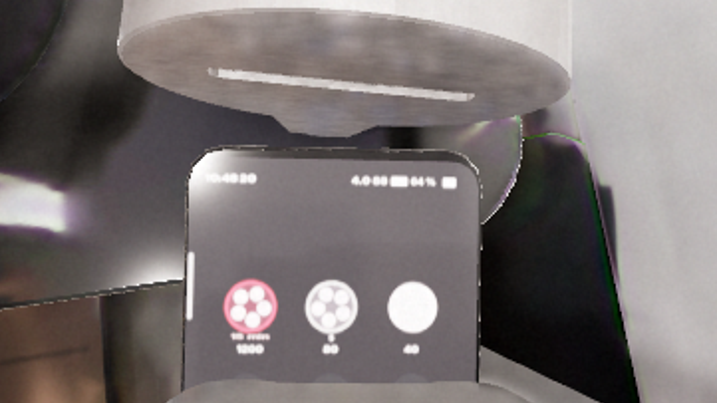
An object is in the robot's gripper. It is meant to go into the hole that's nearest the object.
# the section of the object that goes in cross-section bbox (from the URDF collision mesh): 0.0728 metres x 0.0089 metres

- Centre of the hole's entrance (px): (342, 85)
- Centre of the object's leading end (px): (336, 147)
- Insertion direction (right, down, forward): [0.08, -0.98, 0.18]
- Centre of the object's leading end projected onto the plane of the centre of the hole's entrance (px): (342, 69)
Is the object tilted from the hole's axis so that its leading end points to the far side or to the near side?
Near side
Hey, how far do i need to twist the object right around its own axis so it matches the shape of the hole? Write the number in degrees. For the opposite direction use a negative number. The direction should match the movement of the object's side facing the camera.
1
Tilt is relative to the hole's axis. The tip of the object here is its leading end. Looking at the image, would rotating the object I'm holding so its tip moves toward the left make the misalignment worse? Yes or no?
Yes
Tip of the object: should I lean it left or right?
Right.
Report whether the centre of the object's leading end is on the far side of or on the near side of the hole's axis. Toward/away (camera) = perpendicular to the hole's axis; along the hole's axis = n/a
Near side
